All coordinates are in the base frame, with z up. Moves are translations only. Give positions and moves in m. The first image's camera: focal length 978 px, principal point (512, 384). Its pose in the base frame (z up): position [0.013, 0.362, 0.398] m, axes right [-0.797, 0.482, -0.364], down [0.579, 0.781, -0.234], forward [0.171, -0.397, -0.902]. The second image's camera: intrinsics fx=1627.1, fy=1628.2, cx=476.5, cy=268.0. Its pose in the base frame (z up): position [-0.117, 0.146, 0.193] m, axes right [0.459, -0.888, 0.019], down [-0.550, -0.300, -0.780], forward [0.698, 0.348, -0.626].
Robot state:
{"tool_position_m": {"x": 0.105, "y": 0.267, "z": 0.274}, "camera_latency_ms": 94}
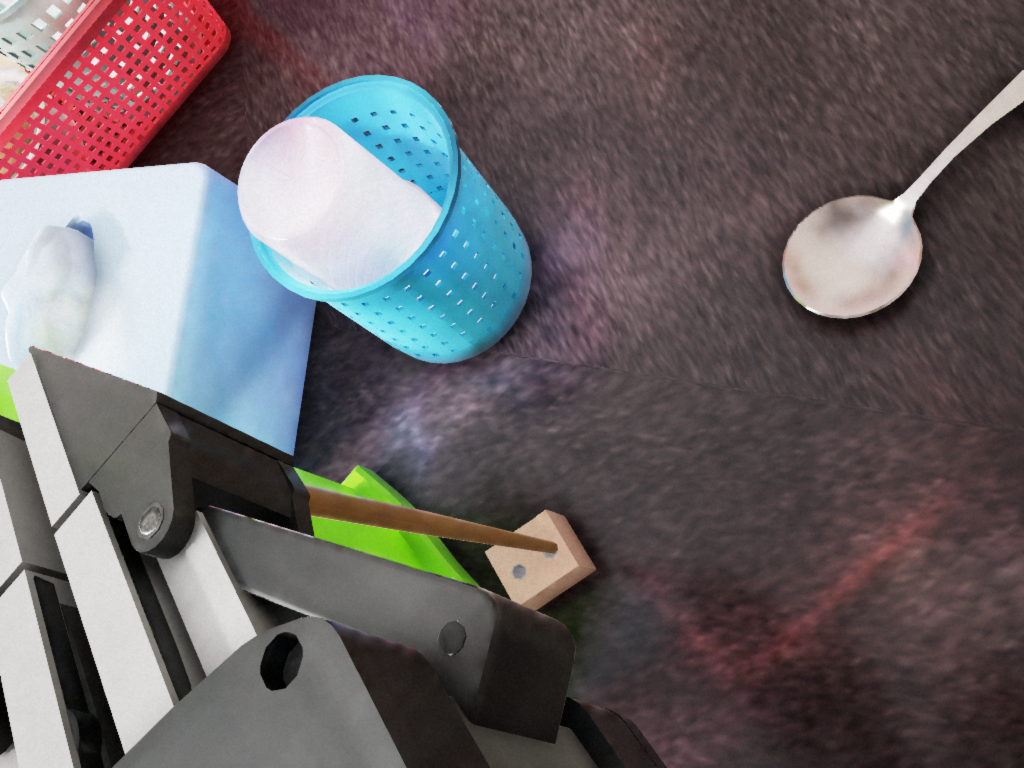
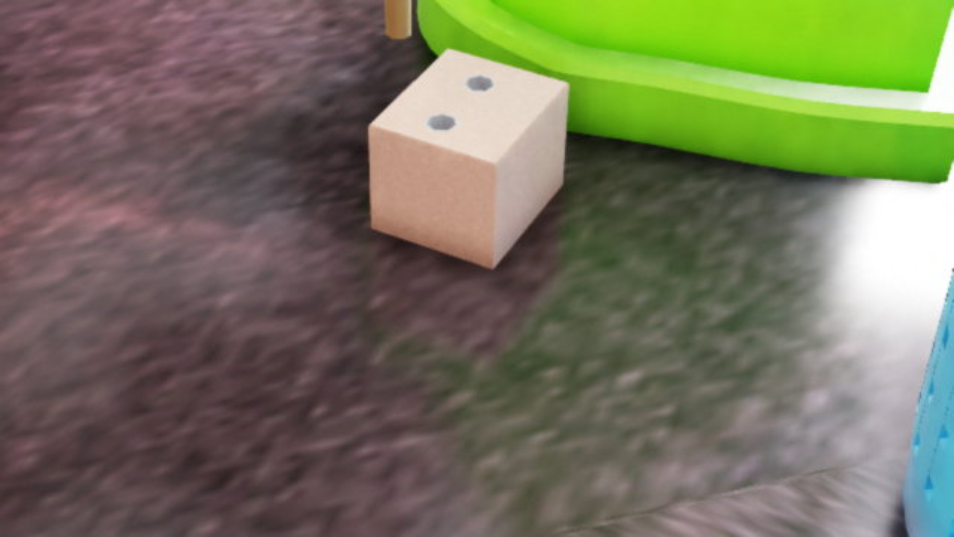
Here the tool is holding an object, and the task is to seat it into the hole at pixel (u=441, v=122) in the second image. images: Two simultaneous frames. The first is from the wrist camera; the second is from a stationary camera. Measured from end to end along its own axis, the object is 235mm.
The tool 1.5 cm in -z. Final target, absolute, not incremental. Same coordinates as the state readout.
{"x": 0.105, "y": 0.267, "z": 0.259}
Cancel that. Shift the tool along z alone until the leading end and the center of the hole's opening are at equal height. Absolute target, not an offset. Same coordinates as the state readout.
{"x": 0.105, "y": 0.267, "z": 0.253}
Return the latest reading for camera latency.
94 ms
